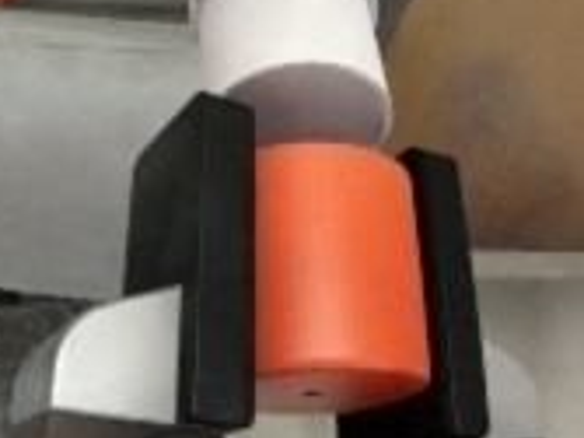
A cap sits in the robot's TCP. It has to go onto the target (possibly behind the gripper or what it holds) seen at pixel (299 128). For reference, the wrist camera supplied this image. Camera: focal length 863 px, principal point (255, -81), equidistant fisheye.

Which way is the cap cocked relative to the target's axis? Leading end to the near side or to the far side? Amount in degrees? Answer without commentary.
near side, 11 degrees
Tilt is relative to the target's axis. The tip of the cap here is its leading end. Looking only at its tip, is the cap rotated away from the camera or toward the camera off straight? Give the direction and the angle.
Toward the camera, 11°
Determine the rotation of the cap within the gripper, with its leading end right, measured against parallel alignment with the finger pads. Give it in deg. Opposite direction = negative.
-1
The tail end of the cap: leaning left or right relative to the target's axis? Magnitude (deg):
left, 4 degrees
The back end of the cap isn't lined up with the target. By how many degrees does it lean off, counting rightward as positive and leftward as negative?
-4°
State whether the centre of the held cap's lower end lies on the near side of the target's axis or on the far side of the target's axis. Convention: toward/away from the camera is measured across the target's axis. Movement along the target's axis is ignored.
far side
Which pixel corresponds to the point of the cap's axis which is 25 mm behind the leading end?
(312, 387)
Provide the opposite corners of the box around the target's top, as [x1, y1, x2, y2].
[203, 61, 392, 185]
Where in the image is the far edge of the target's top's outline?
(306, 185)
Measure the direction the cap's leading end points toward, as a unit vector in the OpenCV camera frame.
[-0.02, -0.72, 0.69]
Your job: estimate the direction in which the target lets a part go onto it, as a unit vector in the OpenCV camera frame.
[-0.06, -0.58, 0.82]
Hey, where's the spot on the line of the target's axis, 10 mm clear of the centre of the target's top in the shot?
(308, 194)
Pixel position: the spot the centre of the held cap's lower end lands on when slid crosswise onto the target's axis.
(302, 154)
